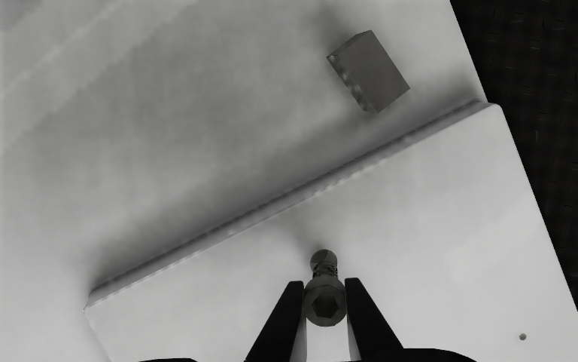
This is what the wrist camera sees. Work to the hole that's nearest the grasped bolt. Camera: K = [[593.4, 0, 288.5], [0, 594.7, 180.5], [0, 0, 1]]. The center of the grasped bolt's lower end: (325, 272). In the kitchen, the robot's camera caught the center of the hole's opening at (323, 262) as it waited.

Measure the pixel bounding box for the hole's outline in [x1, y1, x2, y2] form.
[310, 249, 337, 276]

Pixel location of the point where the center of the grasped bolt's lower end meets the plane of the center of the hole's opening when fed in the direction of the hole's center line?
(324, 271)

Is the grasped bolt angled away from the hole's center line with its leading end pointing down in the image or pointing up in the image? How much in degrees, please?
1 degree up

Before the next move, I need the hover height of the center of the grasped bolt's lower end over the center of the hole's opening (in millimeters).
1

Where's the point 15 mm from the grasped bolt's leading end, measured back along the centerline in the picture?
(325, 289)

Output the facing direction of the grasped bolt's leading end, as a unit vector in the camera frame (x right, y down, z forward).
[0.06, -0.18, 0.98]

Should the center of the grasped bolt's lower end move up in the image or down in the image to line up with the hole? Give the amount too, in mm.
3 mm up

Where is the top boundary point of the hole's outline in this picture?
(323, 249)

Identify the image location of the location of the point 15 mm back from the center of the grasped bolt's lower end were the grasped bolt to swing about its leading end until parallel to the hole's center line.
(336, 287)
